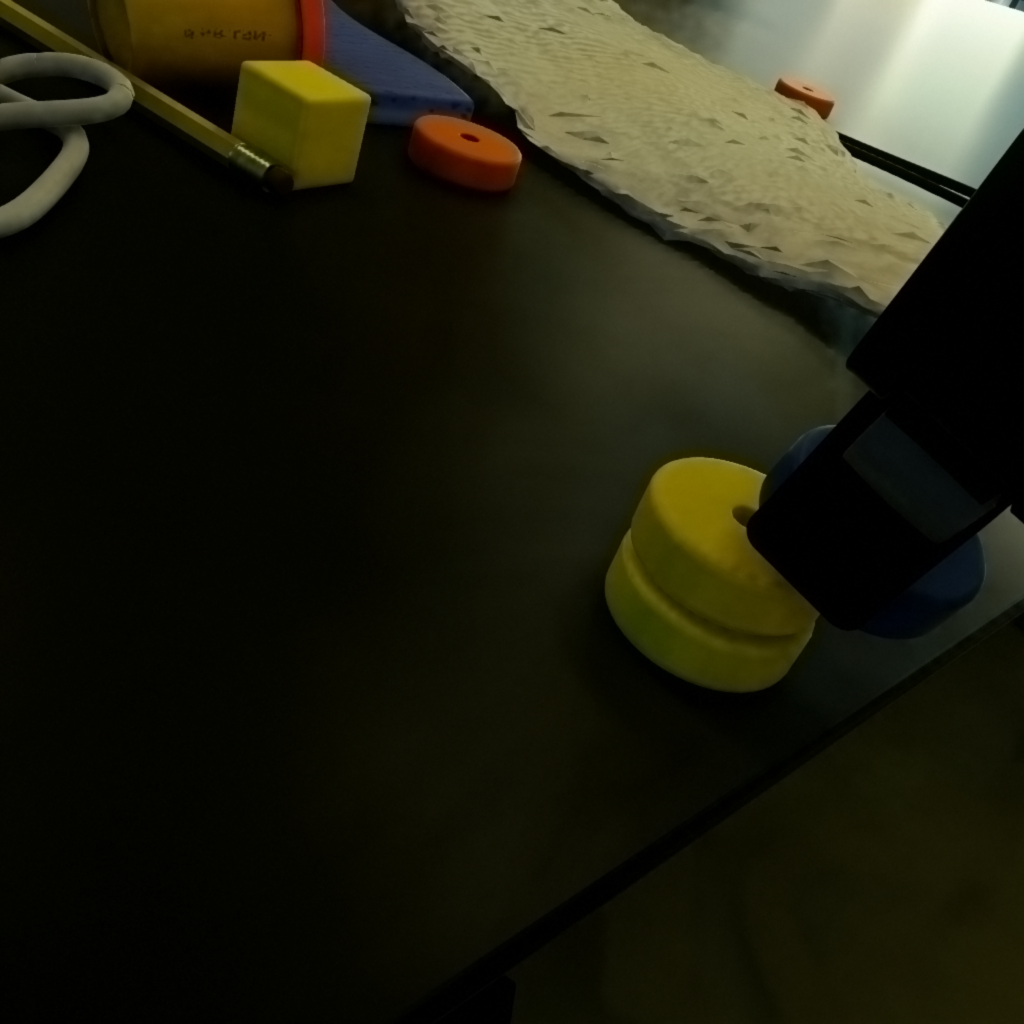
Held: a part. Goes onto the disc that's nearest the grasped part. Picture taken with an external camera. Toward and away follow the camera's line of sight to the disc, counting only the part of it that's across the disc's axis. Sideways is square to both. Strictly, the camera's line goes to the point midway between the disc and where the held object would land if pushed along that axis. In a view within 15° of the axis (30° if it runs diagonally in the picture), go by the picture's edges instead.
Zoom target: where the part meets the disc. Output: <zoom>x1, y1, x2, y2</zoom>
<zoom>394, 260, 1024, 890</zoom>
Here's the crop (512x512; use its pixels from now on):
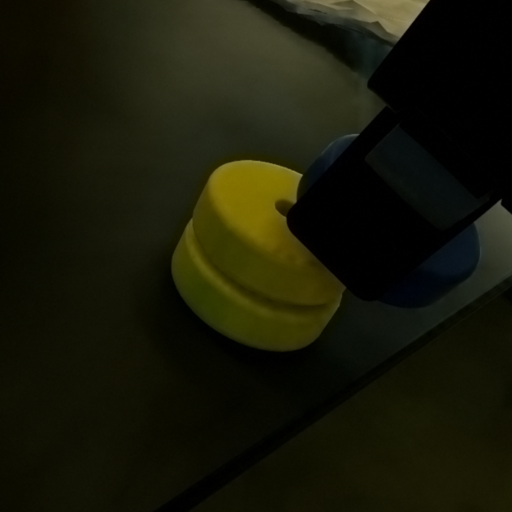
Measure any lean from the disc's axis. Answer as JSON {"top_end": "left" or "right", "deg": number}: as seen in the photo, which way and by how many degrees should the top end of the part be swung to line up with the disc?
{"top_end": "left", "deg": 11}
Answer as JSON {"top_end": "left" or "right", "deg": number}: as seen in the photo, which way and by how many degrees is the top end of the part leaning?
{"top_end": "right", "deg": 11}
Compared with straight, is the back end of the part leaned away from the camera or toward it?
Toward the camera
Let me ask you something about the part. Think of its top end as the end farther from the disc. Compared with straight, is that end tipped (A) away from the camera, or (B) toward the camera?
B
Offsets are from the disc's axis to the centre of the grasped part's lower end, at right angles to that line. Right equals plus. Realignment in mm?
-16 mm
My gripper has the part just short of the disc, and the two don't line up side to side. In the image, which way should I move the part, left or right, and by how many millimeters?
Left, 16 mm
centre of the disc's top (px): [289, 209]
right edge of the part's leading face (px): [443, 291]
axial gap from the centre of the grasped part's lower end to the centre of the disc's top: 0.4 cm
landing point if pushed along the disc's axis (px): [360, 249]
